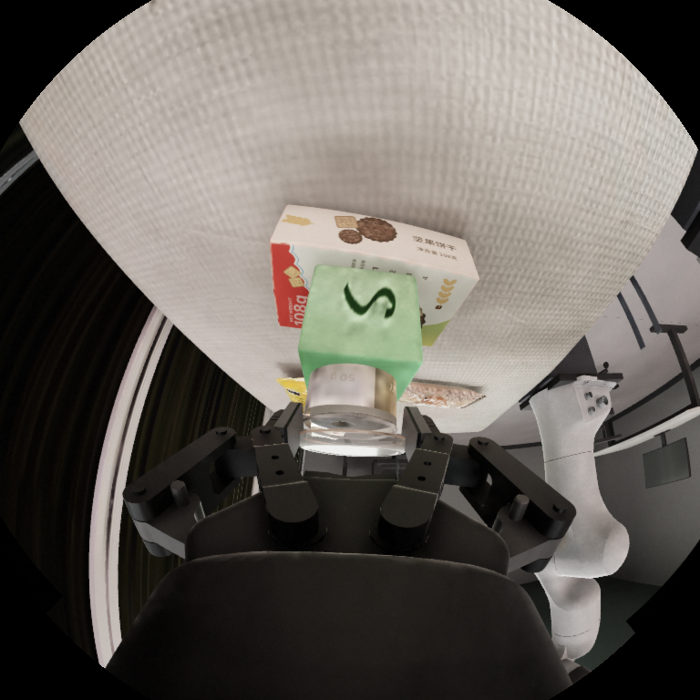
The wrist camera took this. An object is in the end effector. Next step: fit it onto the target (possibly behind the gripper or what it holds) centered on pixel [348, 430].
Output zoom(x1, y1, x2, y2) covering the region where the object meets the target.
zoom(250, 310, 450, 510)
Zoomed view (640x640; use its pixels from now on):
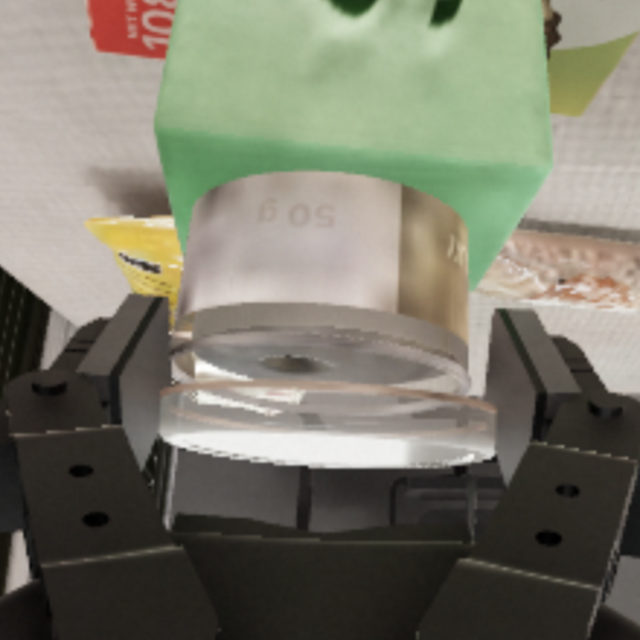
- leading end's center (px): (329, 411)
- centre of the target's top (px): (316, 385)
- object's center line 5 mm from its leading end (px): (328, 438)
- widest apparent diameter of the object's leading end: 346 px
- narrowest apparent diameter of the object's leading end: 51 px
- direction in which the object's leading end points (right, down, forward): [0.06, -0.89, 0.45]
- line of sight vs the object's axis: 82°
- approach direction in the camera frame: [0.07, -0.87, 0.49]
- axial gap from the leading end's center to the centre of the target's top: 6 mm
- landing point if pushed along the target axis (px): (331, 380)
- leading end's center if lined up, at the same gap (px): (314, 416)
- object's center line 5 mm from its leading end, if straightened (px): (327, 437)

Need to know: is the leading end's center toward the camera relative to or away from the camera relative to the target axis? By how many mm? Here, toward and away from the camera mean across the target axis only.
Unclear from this view: somewhere between 11 mm toward and 0 mm. A closer look or another angle would help.

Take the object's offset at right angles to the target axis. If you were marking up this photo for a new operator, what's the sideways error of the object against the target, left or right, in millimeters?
Right, 3 mm

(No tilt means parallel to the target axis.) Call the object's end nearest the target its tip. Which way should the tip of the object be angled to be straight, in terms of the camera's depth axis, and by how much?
Away from the camera, 3°

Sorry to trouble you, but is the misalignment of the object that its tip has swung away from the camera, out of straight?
No
